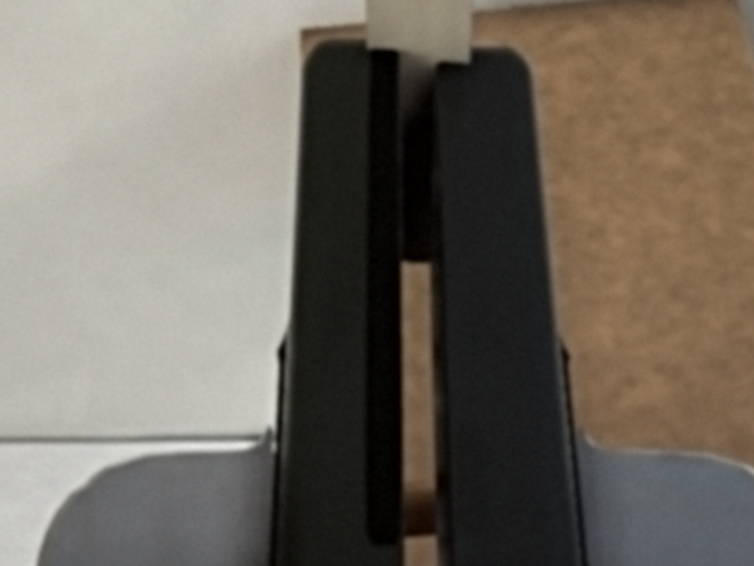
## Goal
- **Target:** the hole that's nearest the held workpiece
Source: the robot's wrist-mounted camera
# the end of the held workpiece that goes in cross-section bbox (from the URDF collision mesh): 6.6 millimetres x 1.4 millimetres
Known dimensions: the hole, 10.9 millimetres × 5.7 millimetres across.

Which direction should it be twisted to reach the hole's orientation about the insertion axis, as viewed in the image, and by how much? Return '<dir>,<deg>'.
counterclockwise,9

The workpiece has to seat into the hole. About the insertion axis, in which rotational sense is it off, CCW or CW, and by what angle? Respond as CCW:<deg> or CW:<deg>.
CW:9

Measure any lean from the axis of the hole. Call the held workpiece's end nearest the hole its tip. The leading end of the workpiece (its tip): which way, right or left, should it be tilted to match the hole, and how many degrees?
Right, 5°

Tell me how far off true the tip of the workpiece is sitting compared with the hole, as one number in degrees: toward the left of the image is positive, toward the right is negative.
5°

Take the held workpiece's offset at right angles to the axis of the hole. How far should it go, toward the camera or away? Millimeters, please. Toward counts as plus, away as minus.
+4 mm

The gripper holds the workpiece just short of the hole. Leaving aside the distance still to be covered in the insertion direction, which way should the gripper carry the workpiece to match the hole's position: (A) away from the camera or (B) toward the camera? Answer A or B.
B

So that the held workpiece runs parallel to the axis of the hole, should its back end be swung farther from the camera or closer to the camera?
closer

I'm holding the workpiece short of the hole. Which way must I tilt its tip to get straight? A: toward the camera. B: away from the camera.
B

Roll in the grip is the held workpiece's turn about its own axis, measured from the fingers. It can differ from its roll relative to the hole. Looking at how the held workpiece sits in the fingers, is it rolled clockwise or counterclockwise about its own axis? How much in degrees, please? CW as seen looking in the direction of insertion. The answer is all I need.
6° clockwise

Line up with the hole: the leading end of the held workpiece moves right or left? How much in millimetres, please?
1 mm left

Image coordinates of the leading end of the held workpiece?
[415, 257]

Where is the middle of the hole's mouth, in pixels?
[434, 507]

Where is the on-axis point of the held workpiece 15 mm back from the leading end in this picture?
[418, 116]

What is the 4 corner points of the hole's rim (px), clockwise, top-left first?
[374, 483], [490, 475], [496, 531], [377, 540]

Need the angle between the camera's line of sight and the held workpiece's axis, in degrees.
39

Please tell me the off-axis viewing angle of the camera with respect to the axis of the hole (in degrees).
26

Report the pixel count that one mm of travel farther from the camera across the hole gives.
9.9

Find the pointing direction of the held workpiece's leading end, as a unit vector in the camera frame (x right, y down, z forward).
[0.03, 0.66, 0.75]

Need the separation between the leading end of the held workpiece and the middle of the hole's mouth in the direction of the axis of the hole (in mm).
34

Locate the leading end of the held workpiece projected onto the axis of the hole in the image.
[408, 302]

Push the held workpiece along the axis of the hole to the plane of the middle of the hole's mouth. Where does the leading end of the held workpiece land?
[439, 467]

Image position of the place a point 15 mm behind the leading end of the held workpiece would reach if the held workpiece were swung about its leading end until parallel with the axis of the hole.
[400, 126]
